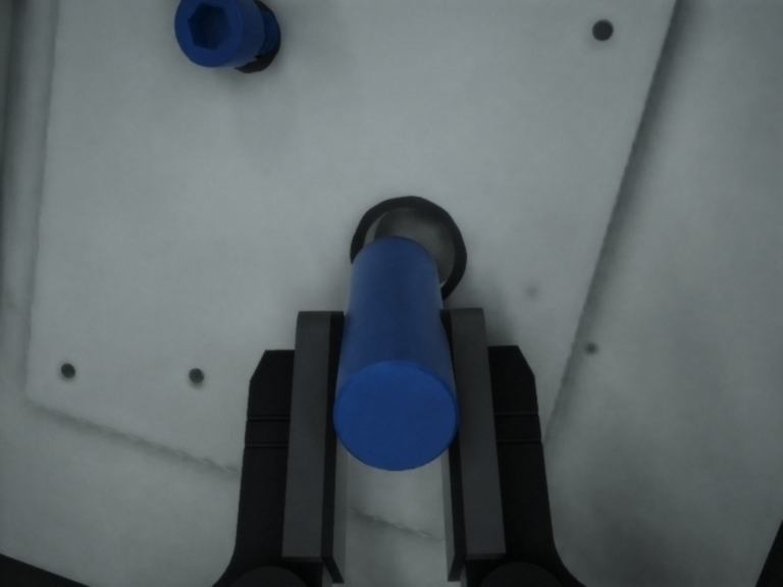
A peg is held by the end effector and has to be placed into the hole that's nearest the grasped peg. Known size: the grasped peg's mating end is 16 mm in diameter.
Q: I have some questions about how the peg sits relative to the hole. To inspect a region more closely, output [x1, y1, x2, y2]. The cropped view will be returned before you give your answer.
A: [220, 130, 590, 500]
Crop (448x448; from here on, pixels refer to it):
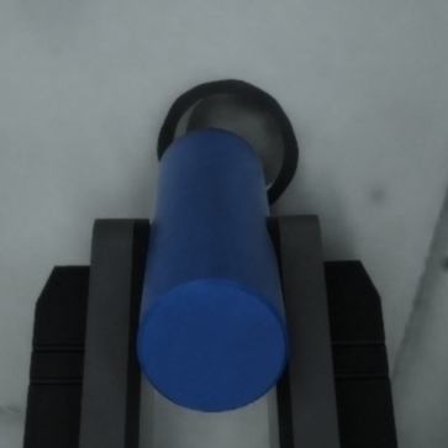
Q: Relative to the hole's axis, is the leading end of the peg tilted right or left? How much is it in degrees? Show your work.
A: Leading end at (210, 177)
50 mm back along its center line: (210, 348)
If it were straight, that would be at (98, 281)
The difference has a component of 106.7 px right
At about 9.25 px/mm, that's 106.7 / 9.25 = 11.5 mm
Its rear end leans asin(11.5 / 50) = 13° that way, so its leading end points left
Answer: Left, 13°
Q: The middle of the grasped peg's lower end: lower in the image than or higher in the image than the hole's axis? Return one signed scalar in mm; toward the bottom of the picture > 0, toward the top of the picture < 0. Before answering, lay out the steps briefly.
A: Leading end at (210, 177), hole at (227, 149)
Gap along the axis ≈ 4.2 mm
Pushed straight in, it lands at (216, 171)
Its miss has a component of 22.1 px toward the bottom of the picture
Scale that way ≈ 6.36 px/mm
Offset = 22.1 / 6.36 = 3.5 mm
Answer: 3.5
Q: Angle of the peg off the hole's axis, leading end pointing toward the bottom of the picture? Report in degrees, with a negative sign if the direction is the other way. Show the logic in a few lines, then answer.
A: Leading end at (210, 177)
50 mm back along its center line: (210, 348)
If it were straight, that would be at (98, 281)
The difference has a component of 63.9 px toward the bottom of the picture
At about 9.04 px/mm, that's 63.9 / 9.04 = 7.1 mm
Its rear end leans asin(7.1 / 50) = 8° that way, so its leading end points toward the top of the picture
Answer: -8
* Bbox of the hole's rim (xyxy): [173, 93, 283, 204]
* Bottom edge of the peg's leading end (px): (210, 225)
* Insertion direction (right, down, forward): [0.24, -0.24, 0.94]
